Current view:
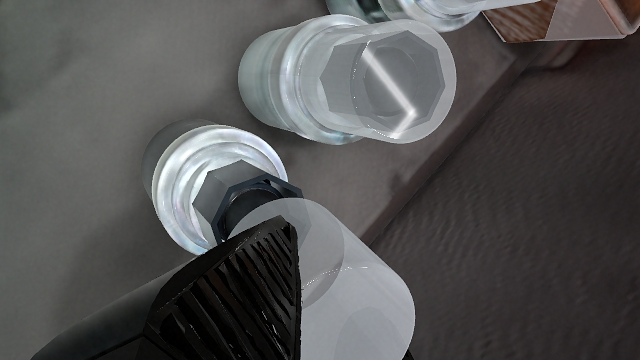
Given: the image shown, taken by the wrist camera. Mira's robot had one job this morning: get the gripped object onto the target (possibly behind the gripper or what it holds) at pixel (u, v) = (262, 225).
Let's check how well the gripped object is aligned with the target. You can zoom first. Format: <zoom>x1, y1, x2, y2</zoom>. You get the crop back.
<zoom>180, 90, 450, 360</zoom>
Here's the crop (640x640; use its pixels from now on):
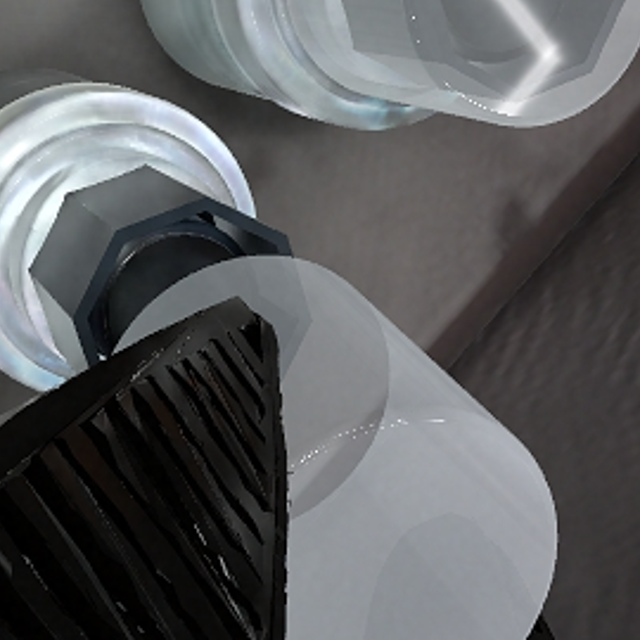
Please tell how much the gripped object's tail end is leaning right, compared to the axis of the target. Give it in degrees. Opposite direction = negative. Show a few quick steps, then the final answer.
Leading end at (249,400)
30 mm back along its center line: (364,556)
If it were straight, that would be at (370,507)
The difference has a component of 4.2 px left
At about 11.32 px/mm, that's 4.2 / 11.32 = 0.4 mm
Its tail end leans asin(0.4 / 30) = 1° that way, so its leading end points right
Final answer: -1
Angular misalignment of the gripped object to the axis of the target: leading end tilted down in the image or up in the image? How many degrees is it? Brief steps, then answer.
Leading end at (249,400)
30 mm back along its center line: (364,556)
If it were straight, that would be at (370,507)
The difference has a component of 49.2 px down in the image
At about 11.49 px/mm, that's 49.2 / 11.49 = 4.3 mm
Its tail end leans asin(4.3 / 30) = 8° that way, so its leading end points up in the image
Final answer: up, 8 degrees
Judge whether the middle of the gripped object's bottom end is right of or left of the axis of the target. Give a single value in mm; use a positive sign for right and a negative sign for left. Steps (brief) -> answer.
Leading end at (249,400), target at (196,320)
Gap along the axis ≈ 6.2 mm
Pushed straight on, it lands at (229,383)
Its miss has a component of 32.3 px right
Scale that way ≈ 9.19 px/mm
Offset = 32.3 / 9.19 = 3.5 mm
Final answer: 3.5
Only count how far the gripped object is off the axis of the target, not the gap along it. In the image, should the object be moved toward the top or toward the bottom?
Top
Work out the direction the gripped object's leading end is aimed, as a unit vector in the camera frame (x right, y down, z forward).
[-0.37, -0.31, 0.88]
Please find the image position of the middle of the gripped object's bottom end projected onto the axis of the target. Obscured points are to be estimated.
(214,334)
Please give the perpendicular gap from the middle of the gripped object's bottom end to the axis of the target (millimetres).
8.1 mm
